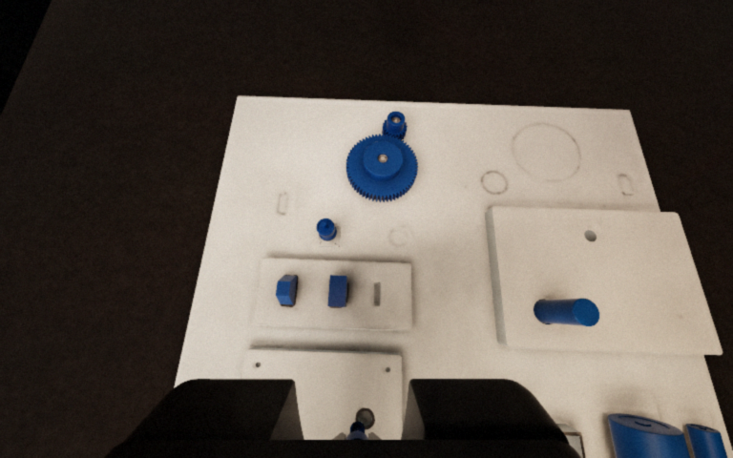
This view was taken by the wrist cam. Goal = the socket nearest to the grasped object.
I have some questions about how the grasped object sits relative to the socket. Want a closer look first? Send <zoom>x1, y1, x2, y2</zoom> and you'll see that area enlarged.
<zoom>300, 358, 400, 458</zoom>
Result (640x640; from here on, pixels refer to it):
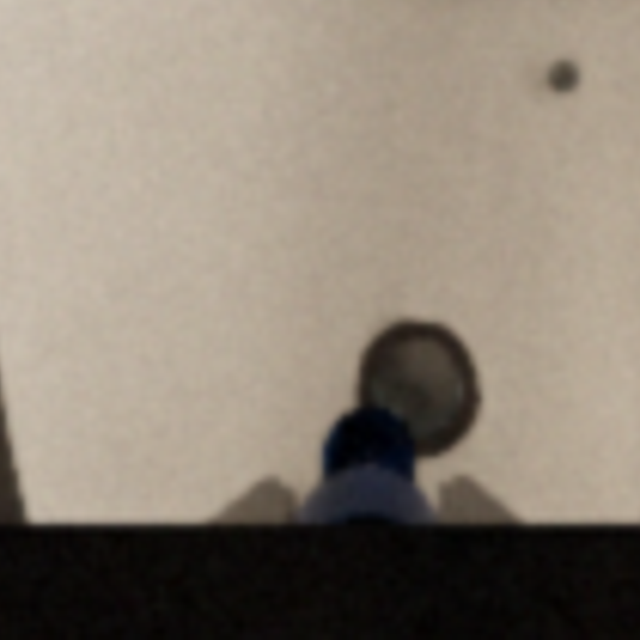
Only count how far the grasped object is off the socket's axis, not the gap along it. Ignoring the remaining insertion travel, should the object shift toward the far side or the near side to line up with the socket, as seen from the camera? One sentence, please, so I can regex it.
It should shift toward the far side.
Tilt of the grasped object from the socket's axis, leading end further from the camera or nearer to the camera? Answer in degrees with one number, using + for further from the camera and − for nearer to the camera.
-1
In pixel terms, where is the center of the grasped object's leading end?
(368, 456)
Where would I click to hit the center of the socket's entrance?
(417, 389)
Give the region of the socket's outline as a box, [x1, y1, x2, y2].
[373, 338, 460, 440]
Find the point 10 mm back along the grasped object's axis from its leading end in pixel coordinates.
(367, 513)
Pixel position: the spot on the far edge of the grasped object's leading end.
(367, 512)
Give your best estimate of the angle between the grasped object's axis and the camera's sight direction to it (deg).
22
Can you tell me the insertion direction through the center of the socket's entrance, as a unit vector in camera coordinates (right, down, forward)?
[-0.01, 0.29, 0.96]
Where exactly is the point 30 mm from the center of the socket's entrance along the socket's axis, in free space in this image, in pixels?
(419, 528)
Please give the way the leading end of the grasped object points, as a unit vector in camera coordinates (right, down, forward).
[-0.02, 0.27, 0.96]
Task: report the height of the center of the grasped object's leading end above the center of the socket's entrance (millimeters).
32
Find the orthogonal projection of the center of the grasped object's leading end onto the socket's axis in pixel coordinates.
(419, 537)
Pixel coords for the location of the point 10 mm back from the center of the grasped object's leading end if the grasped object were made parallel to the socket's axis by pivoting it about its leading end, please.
(365, 511)
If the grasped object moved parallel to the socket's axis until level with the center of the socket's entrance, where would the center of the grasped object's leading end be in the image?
(376, 323)
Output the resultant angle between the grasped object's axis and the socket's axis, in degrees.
1
